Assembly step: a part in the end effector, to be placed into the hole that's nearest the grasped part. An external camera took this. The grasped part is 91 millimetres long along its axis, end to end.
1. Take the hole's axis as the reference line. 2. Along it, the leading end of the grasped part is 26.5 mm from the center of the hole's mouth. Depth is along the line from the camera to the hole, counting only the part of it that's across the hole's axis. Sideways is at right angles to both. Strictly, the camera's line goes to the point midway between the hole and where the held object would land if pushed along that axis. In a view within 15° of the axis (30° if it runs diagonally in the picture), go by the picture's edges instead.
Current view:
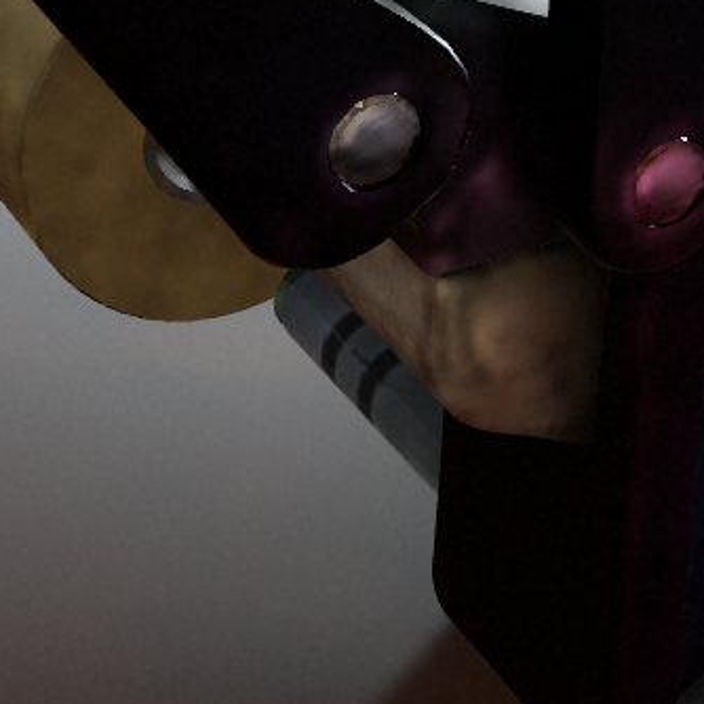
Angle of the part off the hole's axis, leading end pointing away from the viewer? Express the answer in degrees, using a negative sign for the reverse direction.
-5

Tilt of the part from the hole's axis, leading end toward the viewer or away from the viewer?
toward

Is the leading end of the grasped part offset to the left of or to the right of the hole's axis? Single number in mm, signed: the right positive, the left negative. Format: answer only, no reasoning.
-2.2

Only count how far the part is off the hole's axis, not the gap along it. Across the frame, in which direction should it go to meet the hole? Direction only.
right

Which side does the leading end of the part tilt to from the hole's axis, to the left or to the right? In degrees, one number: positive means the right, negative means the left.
0
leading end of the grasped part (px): [316, 289]
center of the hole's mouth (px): [214, 139]
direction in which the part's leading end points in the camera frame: [-0.42, -0.43, 0.80]
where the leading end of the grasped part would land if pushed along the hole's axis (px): [187, 151]
